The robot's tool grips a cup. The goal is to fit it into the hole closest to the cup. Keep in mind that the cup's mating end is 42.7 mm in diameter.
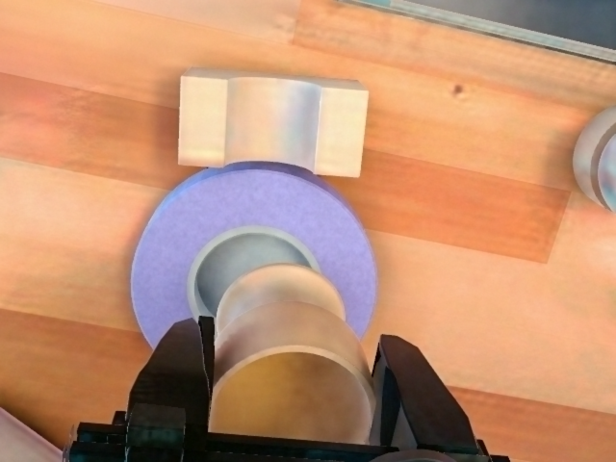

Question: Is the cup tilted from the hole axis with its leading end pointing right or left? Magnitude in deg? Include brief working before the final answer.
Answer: Leading end at [281, 320]
50 mm back along its center line: [290, 409]
If it were straight, that would be at [284, 400]
The difference has a component of 5.6 px right
At about 3.73 px/mm, that's 5.6 / 3.73 = 1.5 mm
Its tail end leans asin(1.5 / 50) = 2° that way, so its leading end points left
Final answer: 2° left
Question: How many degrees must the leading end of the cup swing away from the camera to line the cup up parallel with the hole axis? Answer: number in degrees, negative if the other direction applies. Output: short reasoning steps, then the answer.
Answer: If it were straight, the cup would be seen about 25° from end-on
It's seen about 29° from end-on
Its tail end leans 29 - 25 = 4° away from the camera, so its leading end points toward the camera
Final answer: 4
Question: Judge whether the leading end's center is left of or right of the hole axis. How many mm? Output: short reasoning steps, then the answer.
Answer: Leading end at [281, 320], hole at [255, 290]
Gap along the axis ≈ 26.4 mm
Pushed straight in, it lands at [279, 290]
Its miss has a component of 24.3 px right
Scale that way ≈ 2.74 px/mm
Offset = 24.3 / 2.74 = 8.9 mm
Final answer: 8.9 mm right
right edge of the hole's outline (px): [316, 289]
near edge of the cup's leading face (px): [281, 261]
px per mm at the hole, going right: 2.7
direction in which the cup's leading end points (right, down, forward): [-0.08, -0.37, 0.93]
